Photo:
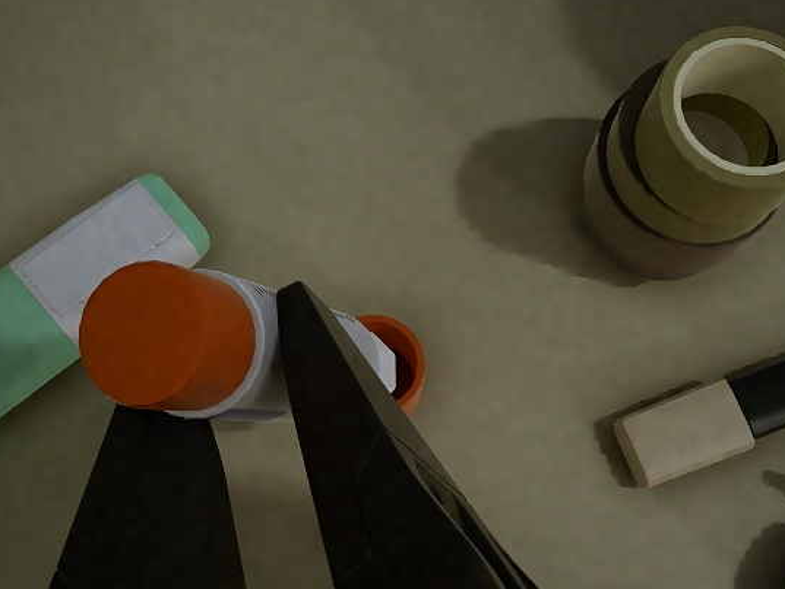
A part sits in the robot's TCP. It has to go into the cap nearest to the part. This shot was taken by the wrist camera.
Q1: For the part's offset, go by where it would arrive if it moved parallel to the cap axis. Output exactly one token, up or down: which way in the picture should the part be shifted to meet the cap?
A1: up

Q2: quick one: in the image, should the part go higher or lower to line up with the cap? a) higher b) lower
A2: a

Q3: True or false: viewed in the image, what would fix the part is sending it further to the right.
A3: True

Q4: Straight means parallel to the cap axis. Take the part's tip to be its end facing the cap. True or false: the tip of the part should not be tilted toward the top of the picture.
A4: True

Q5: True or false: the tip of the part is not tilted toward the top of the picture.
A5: False

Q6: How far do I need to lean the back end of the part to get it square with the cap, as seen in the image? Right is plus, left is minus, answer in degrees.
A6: 18°

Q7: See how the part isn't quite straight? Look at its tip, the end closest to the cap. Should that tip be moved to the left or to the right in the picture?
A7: Left

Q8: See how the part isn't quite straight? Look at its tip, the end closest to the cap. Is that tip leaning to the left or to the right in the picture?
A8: Right
